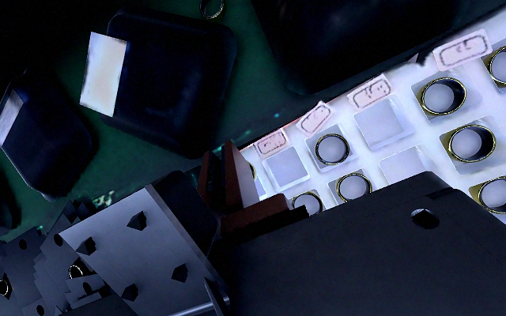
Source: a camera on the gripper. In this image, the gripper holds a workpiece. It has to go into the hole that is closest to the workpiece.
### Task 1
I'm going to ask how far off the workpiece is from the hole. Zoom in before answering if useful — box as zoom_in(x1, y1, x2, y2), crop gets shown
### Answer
zoom_in(180, 100, 310, 230)
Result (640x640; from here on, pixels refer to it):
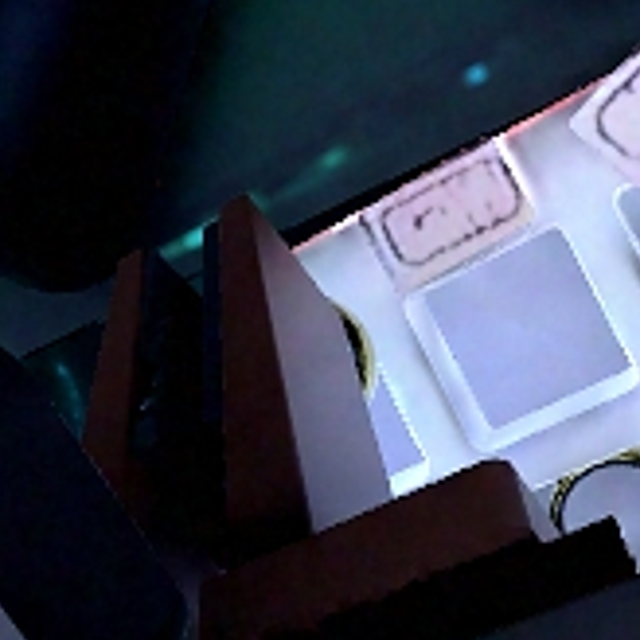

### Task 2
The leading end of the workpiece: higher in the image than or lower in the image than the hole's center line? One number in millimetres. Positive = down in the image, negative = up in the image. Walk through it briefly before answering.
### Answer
Leading end at (307, 368), hole at (323, 433)
Gap along the axis ≈ 4.8 mm
Pushed straight in, it lands at (317, 363)
Its miss has a component of 69.1 px up in the image
Scale that way ≈ 6.0 px/mm
Offset = 69.1 / 6.0 = 11.5 mm
=> -11.5

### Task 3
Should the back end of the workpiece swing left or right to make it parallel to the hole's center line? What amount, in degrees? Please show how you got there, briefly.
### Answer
Leading end at (307, 368)
10 mm back along its center line: (286, 368)
If it were straight, that would be at (286, 380)
The difference has a component of 0.2 px left
At about 6.37 px/mm, that's 0.2 / 6.37 = 0.0 mm
Its back end leans asin(0.0 / 10) = 0° that way
=> 0 degrees

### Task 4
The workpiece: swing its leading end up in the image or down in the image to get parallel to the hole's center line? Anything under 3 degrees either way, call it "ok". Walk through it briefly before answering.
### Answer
Leading end at (307, 368)
10 mm back along its center line: (286, 368)
If it were straight, that would be at (286, 380)
The difference has a component of 11.5 px up in the image
At about 6.66 px/mm, that's 11.5 / 6.66 = 1.7 mm
Its back end leans asin(1.7 / 10) = 10° that way, so its leading end points down in the image
=> Up

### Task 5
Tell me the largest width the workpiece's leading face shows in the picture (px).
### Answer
148 px

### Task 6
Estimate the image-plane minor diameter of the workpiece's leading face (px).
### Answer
139 px

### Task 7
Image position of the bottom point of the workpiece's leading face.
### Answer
(304, 443)

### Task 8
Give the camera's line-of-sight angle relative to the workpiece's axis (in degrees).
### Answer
19 degrees

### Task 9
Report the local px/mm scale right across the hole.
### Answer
5.8

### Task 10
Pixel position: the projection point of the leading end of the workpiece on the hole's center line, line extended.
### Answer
(314, 440)

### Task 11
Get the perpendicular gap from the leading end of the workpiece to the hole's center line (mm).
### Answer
11.5 mm
